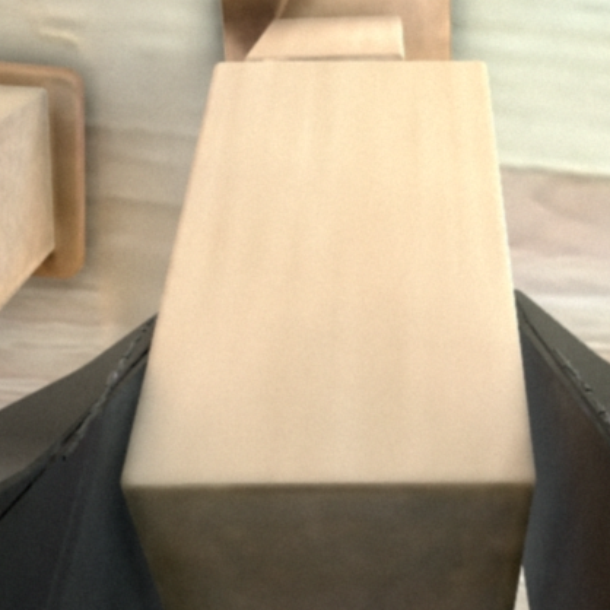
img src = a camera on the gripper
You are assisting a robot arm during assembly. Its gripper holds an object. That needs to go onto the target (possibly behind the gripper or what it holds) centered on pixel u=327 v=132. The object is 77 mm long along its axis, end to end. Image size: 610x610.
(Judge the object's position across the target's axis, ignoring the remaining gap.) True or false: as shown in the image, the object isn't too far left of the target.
True
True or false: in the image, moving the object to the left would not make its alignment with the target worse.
True
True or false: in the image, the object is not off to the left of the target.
True
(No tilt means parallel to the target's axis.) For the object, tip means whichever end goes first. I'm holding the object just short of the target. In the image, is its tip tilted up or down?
Up
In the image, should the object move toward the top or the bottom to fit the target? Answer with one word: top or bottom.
bottom
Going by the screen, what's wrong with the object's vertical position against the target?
It's high
